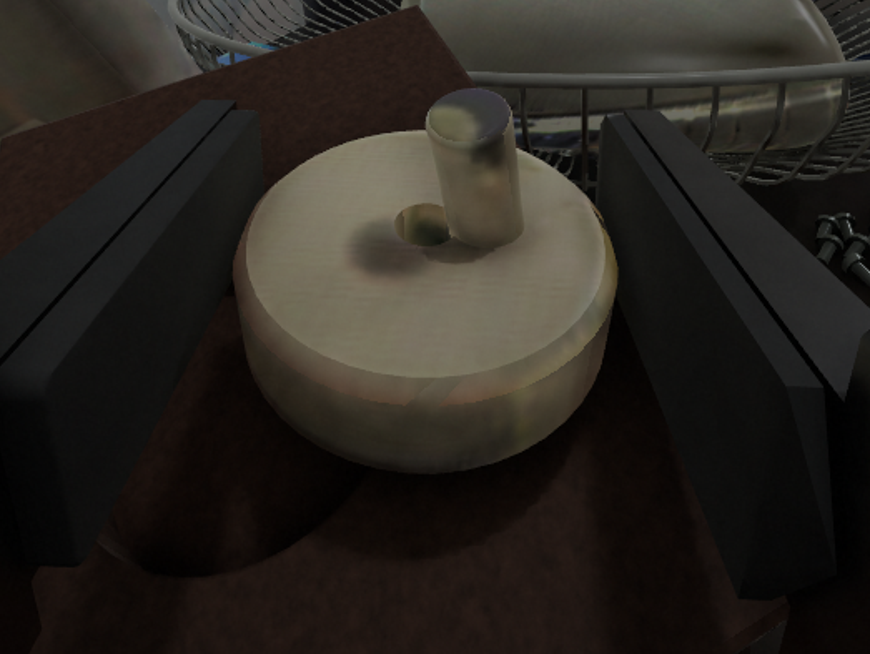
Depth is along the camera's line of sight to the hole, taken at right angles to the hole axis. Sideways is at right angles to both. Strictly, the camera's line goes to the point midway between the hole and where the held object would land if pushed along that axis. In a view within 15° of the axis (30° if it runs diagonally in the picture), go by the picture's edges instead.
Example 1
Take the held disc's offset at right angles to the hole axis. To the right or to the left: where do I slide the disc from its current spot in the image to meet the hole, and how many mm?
To the left, 22.5 mm

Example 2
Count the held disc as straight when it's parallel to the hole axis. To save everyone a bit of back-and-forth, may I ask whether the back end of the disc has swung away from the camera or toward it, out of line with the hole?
Away

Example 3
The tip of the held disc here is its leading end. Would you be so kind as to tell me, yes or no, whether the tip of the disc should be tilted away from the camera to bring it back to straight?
Yes

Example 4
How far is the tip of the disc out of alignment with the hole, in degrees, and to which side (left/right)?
12 degrees, left

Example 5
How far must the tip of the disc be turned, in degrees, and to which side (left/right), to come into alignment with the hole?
12 degrees, right

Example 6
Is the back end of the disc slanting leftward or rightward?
It slants rightward.
